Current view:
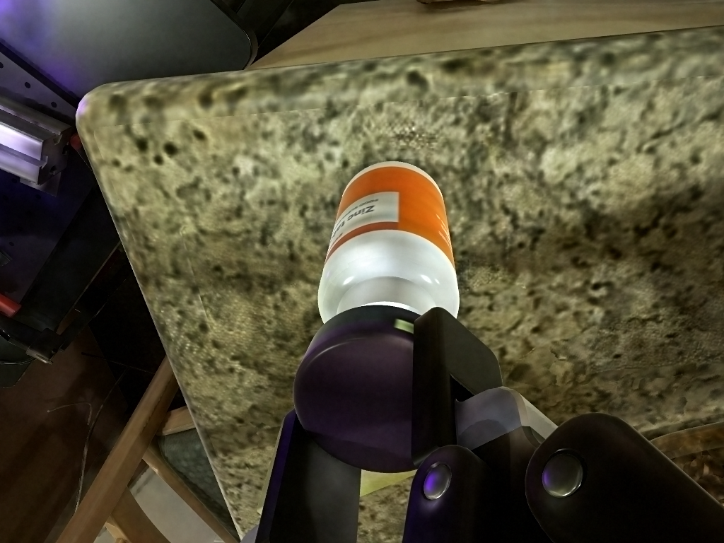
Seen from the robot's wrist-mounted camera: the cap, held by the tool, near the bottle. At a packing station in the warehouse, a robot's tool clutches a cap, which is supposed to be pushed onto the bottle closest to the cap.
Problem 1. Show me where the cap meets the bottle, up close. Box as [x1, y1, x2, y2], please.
[260, 170, 620, 530]
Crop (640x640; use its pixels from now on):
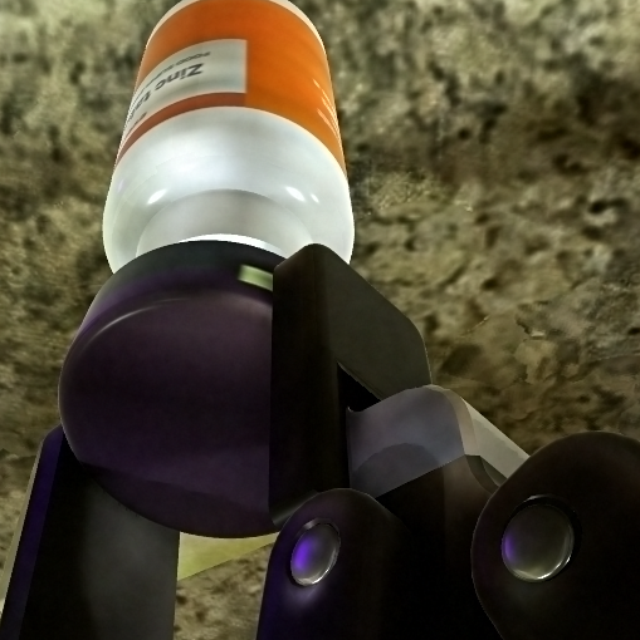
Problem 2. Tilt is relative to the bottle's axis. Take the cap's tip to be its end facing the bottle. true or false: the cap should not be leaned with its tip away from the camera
true
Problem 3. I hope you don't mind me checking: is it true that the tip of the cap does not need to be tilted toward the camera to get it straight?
No
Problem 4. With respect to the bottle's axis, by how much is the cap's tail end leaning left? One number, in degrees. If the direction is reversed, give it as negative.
6.6
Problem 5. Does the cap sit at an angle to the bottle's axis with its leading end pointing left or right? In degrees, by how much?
6.6 degrees right
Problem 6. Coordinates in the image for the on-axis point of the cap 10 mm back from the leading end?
(209, 409)
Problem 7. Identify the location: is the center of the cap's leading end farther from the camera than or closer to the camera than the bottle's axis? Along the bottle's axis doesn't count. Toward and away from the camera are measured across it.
closer
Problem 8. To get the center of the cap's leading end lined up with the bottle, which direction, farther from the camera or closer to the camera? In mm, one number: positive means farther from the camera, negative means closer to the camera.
16
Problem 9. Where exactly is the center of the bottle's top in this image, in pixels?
(223, 311)
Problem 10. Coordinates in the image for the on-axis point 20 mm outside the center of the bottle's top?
(220, 394)
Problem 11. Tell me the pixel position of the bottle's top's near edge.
(227, 233)
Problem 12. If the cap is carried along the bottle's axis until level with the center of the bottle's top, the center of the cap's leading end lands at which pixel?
(226, 237)
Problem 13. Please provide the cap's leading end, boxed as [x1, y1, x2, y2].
[83, 238, 364, 472]
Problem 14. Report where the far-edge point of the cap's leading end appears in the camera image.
(214, 470)
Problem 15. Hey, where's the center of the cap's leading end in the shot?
(220, 362)
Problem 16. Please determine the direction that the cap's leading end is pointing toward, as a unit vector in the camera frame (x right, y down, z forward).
[0.18, -0.42, 0.89]
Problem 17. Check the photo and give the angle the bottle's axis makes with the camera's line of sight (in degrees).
40.6
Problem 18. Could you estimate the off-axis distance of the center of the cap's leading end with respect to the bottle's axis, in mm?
16
